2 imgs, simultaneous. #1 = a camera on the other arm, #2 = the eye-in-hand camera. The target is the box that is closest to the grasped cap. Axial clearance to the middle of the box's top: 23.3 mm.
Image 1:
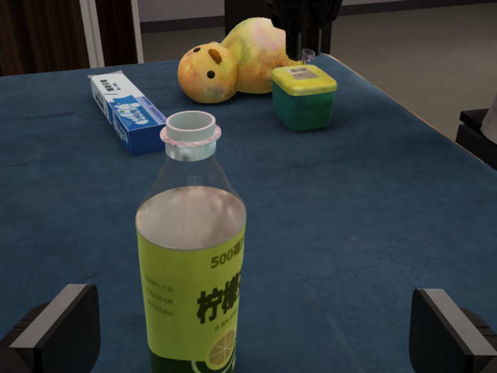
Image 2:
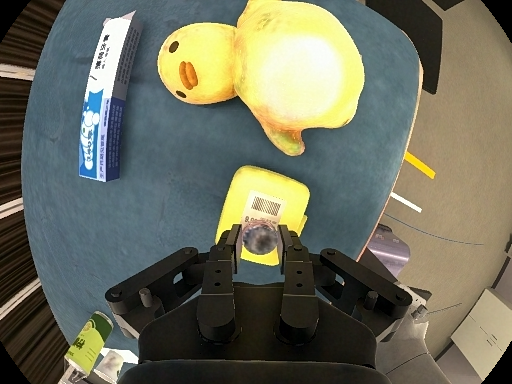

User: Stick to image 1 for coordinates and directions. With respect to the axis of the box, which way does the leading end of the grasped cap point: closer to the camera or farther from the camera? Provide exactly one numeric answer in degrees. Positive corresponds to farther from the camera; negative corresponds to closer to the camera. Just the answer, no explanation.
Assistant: +4
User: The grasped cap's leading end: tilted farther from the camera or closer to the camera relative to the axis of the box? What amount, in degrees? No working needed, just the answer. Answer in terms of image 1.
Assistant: Farther, 4°
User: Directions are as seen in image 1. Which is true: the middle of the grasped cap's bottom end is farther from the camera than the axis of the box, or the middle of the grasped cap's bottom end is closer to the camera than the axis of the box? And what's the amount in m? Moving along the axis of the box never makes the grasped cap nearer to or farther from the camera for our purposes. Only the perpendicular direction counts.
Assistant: Closer, 0.002 m
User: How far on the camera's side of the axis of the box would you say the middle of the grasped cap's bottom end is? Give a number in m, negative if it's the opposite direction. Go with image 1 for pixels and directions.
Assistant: +0.002
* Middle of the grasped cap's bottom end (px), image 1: (304, 57)
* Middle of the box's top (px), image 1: (303, 73)
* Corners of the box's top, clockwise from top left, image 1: (274, 67), (312, 63), (334, 80), (293, 84)
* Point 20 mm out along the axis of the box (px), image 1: (304, 59)
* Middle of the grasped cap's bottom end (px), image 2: (259, 235)
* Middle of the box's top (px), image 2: (260, 222)
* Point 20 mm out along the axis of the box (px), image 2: (261, 232)
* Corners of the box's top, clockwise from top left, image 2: (241, 174), (306, 195), (277, 263), (219, 246)
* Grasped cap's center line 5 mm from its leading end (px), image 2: (259, 238)
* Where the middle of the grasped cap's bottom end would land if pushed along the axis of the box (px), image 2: (259, 224)
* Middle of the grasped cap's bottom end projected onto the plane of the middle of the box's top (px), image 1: (303, 74)
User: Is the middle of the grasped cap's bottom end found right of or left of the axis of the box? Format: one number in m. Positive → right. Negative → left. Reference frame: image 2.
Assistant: -0.001
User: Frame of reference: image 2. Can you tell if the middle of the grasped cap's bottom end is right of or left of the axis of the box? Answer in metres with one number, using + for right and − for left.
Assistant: -0.001
